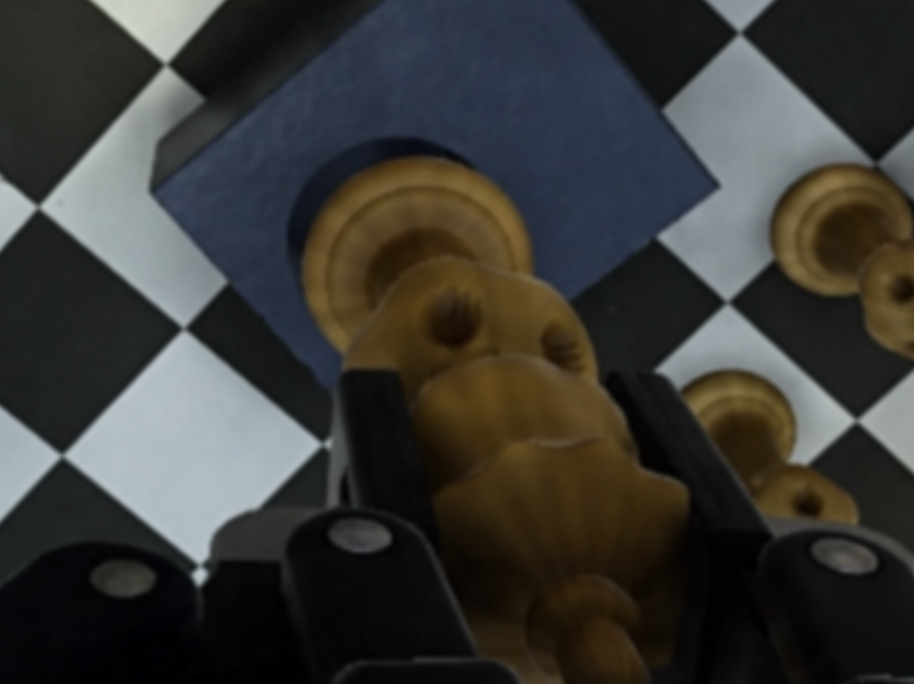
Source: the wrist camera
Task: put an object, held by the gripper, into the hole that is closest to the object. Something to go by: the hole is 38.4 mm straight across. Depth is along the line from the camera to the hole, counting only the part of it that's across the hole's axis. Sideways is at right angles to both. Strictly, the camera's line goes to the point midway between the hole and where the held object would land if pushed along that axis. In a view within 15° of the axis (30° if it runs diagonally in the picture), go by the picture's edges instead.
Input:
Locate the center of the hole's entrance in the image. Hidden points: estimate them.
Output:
[394, 241]
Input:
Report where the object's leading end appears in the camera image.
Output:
[414, 264]
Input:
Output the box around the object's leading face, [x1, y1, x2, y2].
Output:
[302, 154, 527, 369]
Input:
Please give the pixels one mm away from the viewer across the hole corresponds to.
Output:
5.3
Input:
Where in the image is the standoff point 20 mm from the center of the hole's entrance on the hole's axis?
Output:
[407, 278]
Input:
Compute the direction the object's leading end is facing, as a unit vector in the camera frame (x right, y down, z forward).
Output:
[0.03, -0.26, 0.96]
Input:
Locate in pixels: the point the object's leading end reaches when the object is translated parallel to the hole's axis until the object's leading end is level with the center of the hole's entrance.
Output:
[391, 204]
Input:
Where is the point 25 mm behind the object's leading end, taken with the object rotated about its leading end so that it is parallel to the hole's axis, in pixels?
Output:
[436, 320]
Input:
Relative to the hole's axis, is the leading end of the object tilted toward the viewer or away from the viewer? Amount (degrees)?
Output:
1° away
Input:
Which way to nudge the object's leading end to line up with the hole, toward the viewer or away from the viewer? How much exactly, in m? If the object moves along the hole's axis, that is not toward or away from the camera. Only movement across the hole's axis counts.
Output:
0.0067 m away
